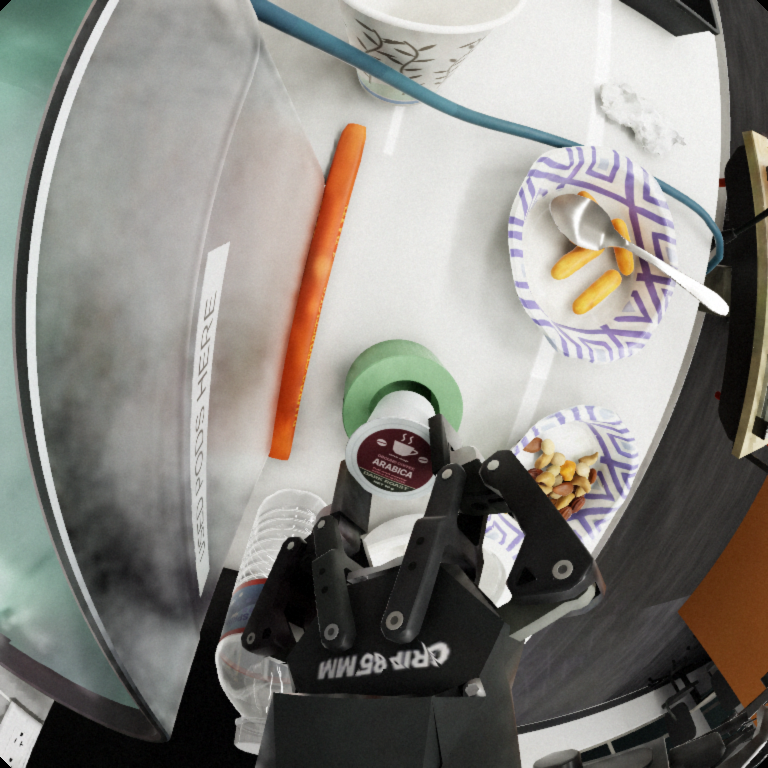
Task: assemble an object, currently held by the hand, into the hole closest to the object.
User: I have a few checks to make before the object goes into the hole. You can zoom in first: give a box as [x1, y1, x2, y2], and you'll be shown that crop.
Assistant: [320, 360, 470, 510]
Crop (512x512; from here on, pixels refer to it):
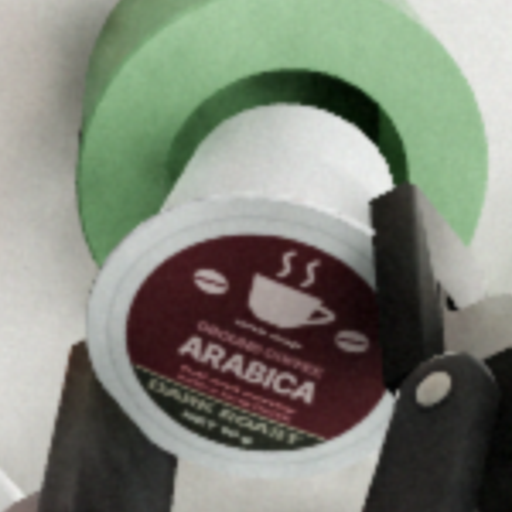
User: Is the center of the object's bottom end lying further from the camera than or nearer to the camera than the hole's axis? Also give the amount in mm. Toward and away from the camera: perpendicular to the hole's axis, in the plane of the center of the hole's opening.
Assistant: further, 0.1 mm
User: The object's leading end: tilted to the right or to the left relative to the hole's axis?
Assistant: right
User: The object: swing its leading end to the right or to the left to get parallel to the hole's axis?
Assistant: left
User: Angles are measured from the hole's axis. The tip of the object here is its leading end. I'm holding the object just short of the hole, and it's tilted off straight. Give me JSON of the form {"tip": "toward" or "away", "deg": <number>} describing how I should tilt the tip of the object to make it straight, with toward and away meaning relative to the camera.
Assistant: {"tip": "away", "deg": 2}
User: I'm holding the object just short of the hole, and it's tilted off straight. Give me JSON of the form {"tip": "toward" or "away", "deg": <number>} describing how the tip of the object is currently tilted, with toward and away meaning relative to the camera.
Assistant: {"tip": "toward", "deg": 2}
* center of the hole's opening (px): (286, 187)
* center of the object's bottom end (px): (289, 196)
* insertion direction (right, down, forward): [-0.07, -0.32, 0.94]
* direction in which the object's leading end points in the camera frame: [0.14, -0.41, 0.90]
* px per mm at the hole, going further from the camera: 5.2
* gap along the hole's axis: 3.8 mm
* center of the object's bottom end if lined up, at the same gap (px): (288, 196)
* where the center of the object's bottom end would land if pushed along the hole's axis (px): (287, 187)
